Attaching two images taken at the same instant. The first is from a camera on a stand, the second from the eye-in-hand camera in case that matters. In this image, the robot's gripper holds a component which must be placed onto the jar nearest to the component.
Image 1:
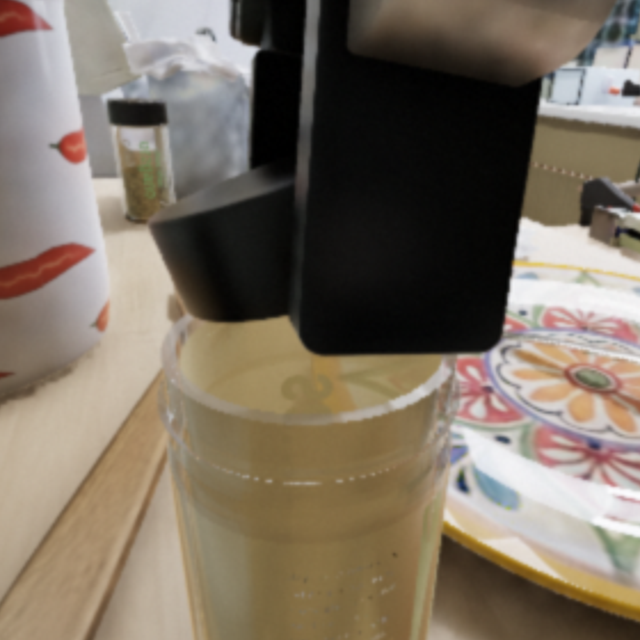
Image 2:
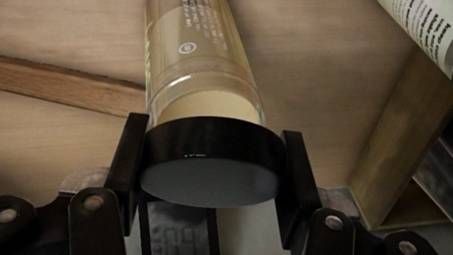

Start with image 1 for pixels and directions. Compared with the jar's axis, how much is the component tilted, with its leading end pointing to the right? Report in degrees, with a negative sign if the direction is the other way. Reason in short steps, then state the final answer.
Leading end at (347,240)
10 mm back along its center line: (325,176)
If it were straight, that would be at (349,173)
The difference has a component of 23.9 px to the left
At about 6.98 px/mm, that's 23.9 / 6.98 = 3.4 mm
Its back end leans asin(3.4 / 10) = 20° that way, so its leading end points to the right
=> 20
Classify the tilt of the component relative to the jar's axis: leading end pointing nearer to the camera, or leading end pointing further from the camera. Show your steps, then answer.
If it were straight, the component would be seen about 73° from end-on
It's seen about 76° from end-on
Its back end leans 76 - 73 = 3° further from the camera, so its leading end points nearer to the camera
=> nearer
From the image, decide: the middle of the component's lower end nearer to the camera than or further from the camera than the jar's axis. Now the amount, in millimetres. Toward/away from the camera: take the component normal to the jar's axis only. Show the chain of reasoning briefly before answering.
Image 1: leading end at (347,240), jar at (313,335)
Image 2: leading end at (213,151), jar at (208,132)
Let g be the gap along the axis, d the offset away from image 1's camera, and s the offset to the right in image 1
s ≈ 5.1 mm
In image 1 it looks 14.1 mm out along the axis: 0.88 g + 0.47 d - 0.02 s = 14.1
In image 2 it looks 0.6 mm across the axis (right is positive): -0.88 d + 0.47 s = 0.6
Solving: g = 15.0 mm, d = 2.0 mm
=> further, 2.0 mm
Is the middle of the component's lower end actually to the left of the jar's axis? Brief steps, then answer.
Leading end at (347,240), jar at (313,335)
Gap along the axis ≈ 15.0 mm
Pushed straight on, it lands at (345,329)
Its miss has a component of 31.6 px to the right
Scale that way ≈ 6.25 px/mm
Offset = 31.6 / 6.25 = 5.1 mm
=> no
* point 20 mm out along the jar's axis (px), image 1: (313,210)
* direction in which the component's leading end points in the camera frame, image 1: [0.31, 0.89, 0.35]
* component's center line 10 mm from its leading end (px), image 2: (212,178)
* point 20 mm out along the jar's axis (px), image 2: (215,172)
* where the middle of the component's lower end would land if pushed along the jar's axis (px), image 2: (208,122)
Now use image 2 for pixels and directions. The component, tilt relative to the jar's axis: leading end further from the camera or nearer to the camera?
nearer
